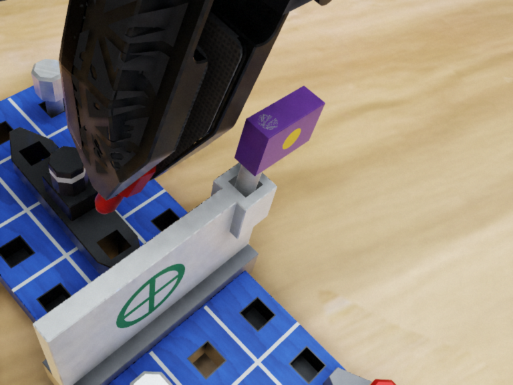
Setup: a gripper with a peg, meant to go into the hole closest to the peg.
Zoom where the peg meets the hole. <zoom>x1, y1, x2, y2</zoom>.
<zoom>50, 180, 150, 280</zoom>
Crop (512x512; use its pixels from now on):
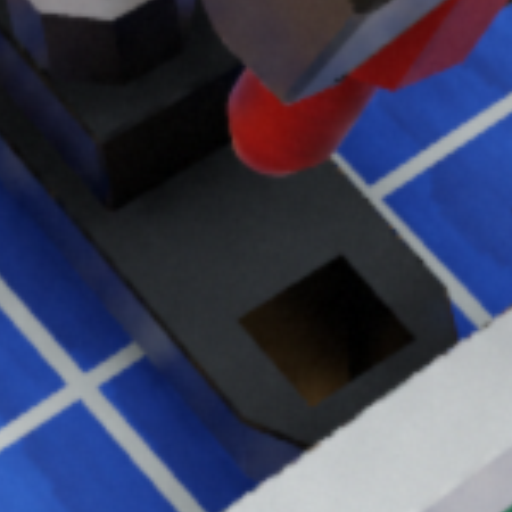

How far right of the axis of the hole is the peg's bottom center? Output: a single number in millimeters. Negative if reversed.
-2.4

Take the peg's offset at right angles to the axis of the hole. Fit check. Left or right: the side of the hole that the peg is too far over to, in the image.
Left

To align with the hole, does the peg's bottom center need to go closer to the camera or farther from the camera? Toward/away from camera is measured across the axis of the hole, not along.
Closer

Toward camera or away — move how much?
0.6 mm toward the camera.

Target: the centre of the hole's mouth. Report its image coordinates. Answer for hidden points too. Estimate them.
(326, 329)

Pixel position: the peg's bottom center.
(268, 144)

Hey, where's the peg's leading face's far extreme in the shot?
(265, 104)

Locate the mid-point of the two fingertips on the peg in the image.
(384, 17)

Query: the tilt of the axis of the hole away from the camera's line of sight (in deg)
29°

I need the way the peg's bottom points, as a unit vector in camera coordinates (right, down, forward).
[-0.51, 0.51, 0.69]

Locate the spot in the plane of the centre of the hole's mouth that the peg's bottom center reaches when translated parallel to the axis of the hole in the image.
(285, 324)

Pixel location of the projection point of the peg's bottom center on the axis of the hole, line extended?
(314, 150)

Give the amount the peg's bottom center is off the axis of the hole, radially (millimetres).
2.5 mm

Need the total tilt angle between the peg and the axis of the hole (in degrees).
21°
